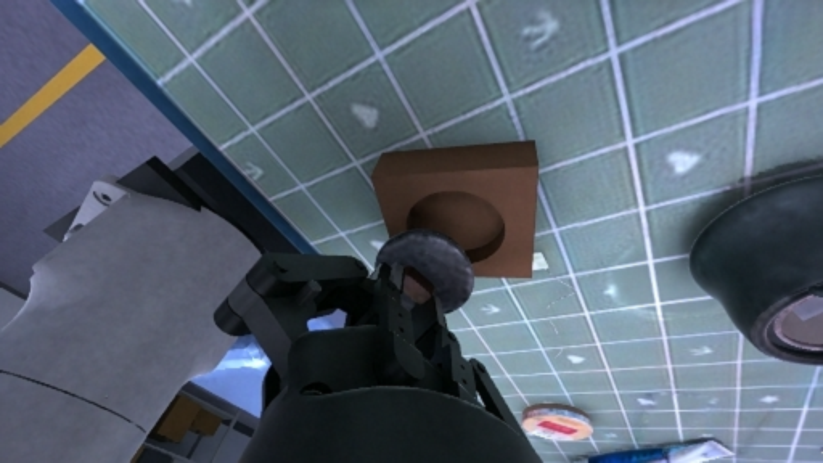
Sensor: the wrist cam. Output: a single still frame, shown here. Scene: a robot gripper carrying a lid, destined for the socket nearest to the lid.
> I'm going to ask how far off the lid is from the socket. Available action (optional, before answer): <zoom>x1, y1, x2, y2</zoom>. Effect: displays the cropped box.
<zoom>320, 140, 560, 380</zoom>
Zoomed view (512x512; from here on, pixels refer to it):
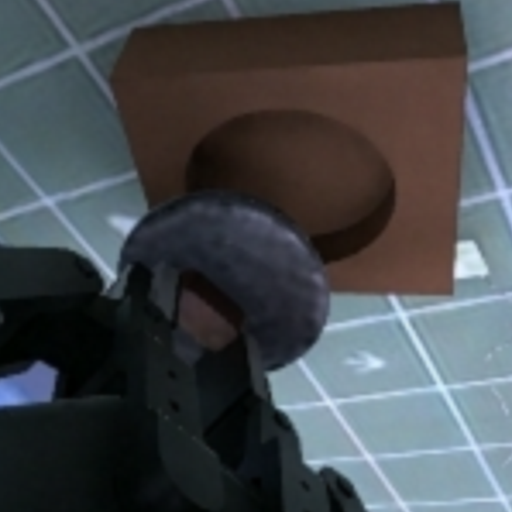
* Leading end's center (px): (229, 267)
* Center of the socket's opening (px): (287, 195)
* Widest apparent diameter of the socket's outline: 214 px
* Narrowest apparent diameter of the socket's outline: 156 px
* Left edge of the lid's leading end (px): (144, 247)
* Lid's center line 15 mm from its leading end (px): (217, 297)
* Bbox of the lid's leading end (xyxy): [144, 188, 318, 337]
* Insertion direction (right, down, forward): [0.18, -0.67, 0.72]
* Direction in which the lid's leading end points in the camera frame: [0.25, -0.48, 0.84]
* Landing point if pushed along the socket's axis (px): (237, 230)
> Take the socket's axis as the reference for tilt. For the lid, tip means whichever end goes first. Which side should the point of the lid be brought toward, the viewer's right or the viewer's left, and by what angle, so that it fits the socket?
The viewer's left, 4.9°
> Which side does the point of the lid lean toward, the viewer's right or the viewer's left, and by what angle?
The viewer's right, 4.9°
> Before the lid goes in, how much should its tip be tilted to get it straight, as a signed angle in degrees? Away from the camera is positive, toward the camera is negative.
-12.9°
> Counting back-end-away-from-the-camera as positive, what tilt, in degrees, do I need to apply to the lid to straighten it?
12.9 degrees
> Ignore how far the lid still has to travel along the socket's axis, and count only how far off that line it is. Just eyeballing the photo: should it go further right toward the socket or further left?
It should go further right.
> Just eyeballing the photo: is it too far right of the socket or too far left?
It's too far left.
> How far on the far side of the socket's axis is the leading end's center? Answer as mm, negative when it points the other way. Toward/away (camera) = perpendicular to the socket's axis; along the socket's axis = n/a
17.8
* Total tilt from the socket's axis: 13.8 deg
